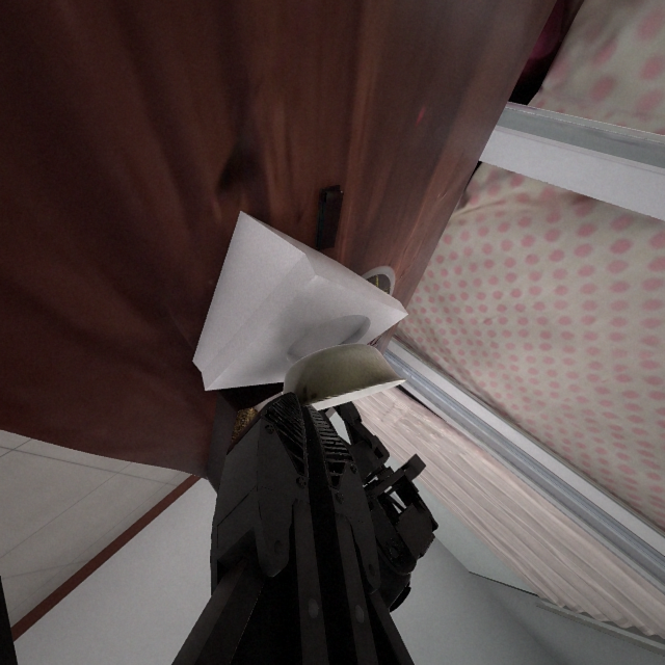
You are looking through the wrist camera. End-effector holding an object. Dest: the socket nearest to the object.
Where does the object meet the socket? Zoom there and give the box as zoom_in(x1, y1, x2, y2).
zoom_in(230, 250, 420, 440)
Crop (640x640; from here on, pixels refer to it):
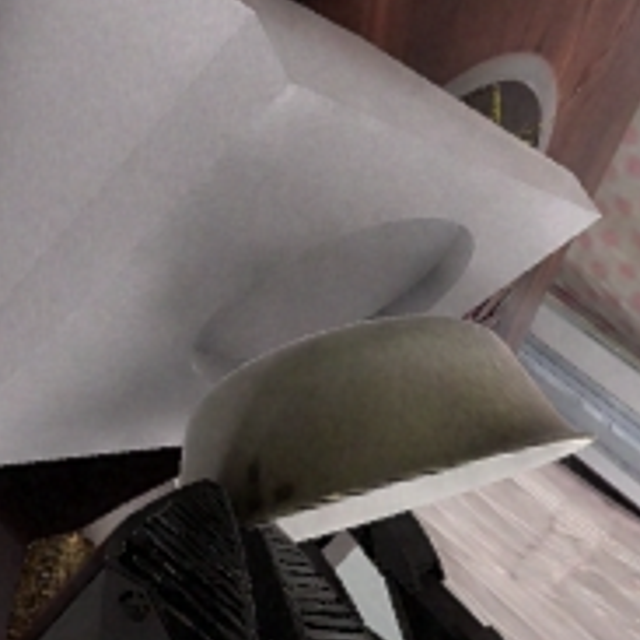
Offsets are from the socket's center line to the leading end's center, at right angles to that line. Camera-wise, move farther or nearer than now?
Farther
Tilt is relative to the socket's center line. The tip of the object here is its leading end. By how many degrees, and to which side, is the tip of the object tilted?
9° to the right
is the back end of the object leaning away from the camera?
yes
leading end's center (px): x=335, y=354
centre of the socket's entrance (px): x=337, y=311
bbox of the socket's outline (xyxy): [191, 217, 474, 386]
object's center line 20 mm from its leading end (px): x=355, y=427
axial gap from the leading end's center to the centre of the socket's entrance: 15 mm
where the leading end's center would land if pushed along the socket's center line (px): x=313, y=306
